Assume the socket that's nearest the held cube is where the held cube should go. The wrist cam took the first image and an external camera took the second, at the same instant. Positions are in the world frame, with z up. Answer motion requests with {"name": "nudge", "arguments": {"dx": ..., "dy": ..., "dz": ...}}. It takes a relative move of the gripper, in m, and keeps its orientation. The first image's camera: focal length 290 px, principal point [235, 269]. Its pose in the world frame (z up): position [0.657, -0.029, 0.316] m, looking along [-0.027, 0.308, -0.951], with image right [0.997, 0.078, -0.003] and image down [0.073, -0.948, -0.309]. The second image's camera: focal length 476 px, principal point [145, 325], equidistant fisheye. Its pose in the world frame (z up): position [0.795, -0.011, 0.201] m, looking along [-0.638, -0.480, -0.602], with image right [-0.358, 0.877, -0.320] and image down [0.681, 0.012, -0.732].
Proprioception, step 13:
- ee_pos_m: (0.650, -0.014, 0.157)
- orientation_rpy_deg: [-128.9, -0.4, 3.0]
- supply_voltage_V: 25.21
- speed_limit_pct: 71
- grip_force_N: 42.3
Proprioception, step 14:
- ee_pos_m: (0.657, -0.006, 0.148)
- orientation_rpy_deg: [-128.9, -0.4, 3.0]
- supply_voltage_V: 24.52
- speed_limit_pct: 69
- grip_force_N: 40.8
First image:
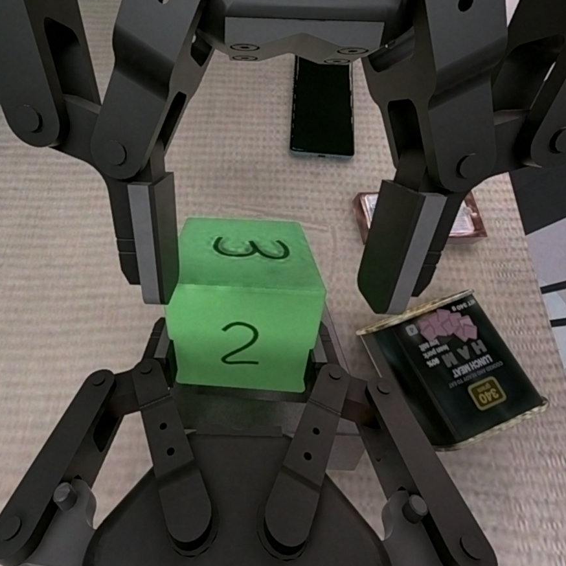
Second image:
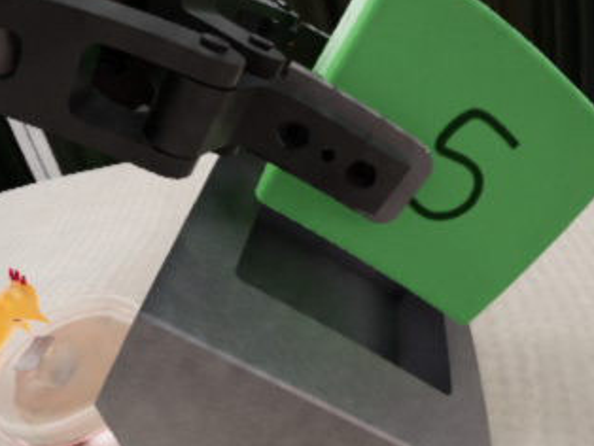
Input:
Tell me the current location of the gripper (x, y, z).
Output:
(0.657, -0.006, 0.148)
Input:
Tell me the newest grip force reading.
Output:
40.8 N
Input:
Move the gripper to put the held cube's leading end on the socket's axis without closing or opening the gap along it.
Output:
{"name": "nudge", "arguments": {"dx": 0.008, "dy": 0.006, "dz": -0.004}}
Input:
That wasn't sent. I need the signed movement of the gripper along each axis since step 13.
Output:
(0.007, 0.008, -0.009)
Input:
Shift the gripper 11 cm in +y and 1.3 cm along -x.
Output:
{"name": "nudge", "arguments": {"dx": -0.013, "dy": 0.110, "dz": 0.000}}
